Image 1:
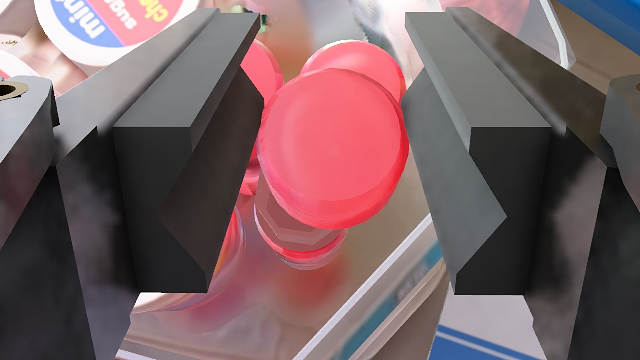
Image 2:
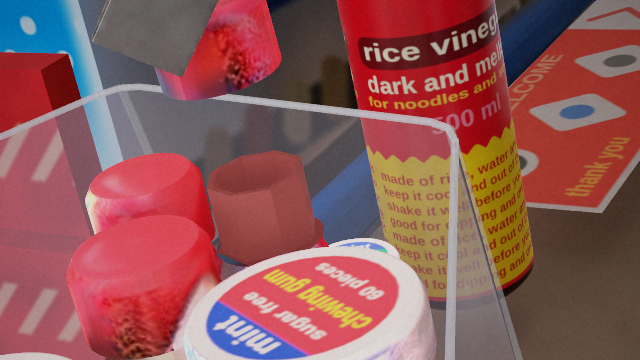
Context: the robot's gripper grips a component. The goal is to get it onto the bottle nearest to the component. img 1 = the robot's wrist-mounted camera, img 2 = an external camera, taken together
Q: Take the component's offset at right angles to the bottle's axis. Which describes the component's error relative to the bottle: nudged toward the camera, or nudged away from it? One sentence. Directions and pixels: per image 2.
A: It's nudged away from the camera.

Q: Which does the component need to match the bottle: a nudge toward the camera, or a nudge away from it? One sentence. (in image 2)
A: It needs a nudge toward the camera.

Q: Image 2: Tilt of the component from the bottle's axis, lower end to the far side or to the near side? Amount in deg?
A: far side, 1°

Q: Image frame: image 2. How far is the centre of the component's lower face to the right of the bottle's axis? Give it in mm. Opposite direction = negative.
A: -1.9

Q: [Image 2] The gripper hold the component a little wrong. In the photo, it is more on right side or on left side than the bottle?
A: Left side
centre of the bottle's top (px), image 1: [300, 192]
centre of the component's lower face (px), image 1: [332, 162]
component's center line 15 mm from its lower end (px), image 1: [332, 141]
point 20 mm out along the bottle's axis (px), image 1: [298, 175]
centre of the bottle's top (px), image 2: [254, 172]
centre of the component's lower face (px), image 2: [221, 74]
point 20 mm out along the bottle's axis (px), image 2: [235, 94]
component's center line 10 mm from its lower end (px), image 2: [210, 34]
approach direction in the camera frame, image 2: [0.20, 0.89, 0.41]
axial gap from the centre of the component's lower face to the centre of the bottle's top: 23.0 mm
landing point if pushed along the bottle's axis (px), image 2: [243, 162]
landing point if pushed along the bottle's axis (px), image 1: [330, 183]

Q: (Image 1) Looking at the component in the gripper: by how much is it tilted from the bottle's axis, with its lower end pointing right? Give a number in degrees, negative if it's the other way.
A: 1
